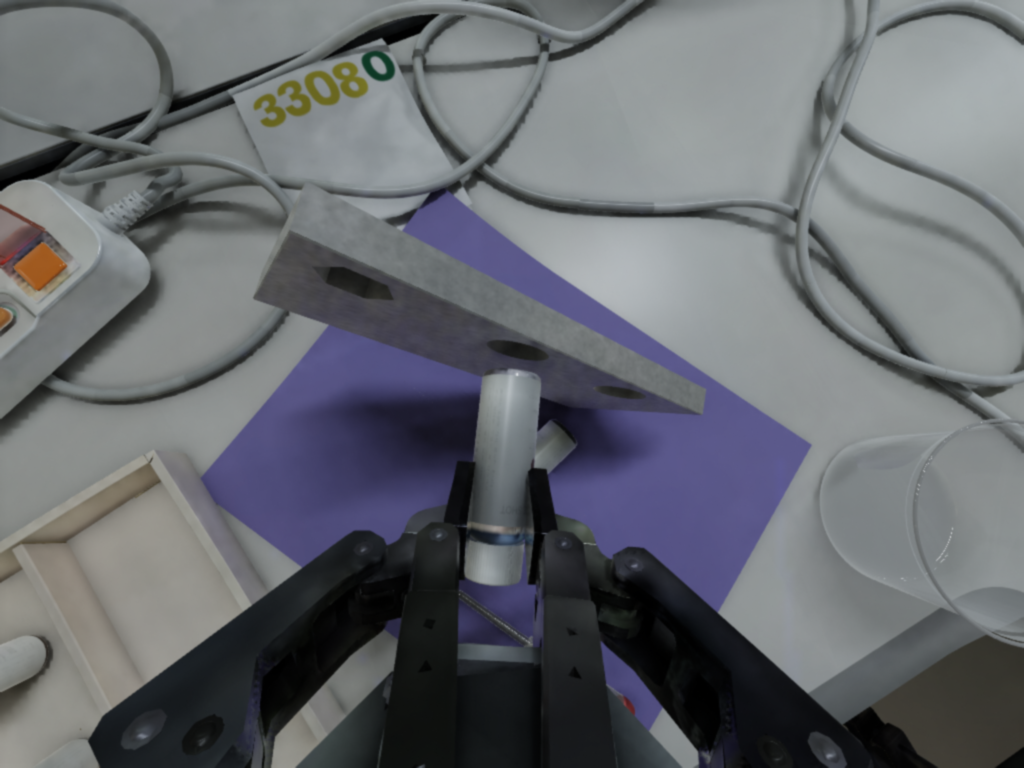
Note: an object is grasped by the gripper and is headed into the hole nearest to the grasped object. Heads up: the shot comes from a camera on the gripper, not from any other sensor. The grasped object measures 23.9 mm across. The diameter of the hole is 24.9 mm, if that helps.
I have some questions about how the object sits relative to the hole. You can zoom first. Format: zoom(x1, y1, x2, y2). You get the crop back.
zoom(320, 270, 650, 600)
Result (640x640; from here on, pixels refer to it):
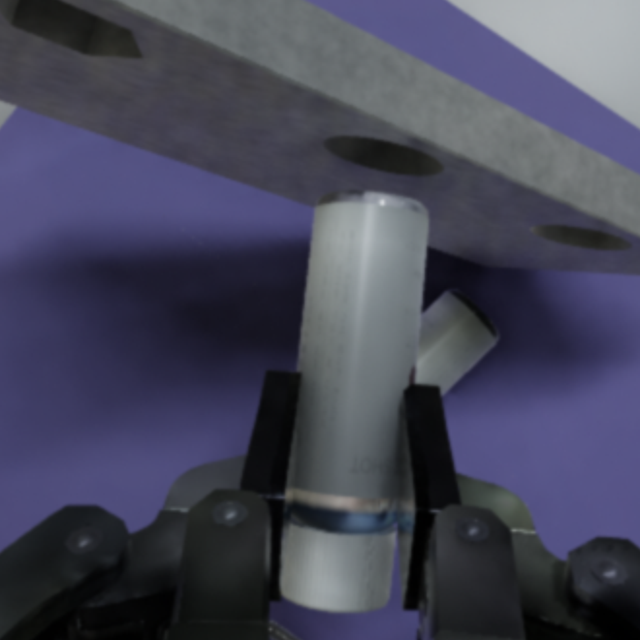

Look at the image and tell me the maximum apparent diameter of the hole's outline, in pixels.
123

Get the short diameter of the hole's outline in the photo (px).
30

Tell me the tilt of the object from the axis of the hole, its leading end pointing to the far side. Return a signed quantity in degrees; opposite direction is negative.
1.4

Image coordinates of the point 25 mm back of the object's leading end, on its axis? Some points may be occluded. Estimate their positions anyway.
(361, 321)

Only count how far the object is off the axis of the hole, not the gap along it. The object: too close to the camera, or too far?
Too far

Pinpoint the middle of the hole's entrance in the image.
(383, 156)

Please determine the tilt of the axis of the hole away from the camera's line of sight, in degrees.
75.9

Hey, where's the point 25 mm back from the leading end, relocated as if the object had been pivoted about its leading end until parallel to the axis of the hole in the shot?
(347, 319)

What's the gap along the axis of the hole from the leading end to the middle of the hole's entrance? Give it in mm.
8 mm

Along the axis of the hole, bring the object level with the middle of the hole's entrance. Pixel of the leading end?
(381, 165)

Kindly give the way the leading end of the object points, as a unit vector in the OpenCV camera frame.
[0.10, -0.98, 0.19]

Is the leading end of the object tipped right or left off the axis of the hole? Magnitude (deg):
6.7° left

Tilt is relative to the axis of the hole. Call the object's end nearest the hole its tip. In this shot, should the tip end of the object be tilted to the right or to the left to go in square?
It should be tilted to the right.
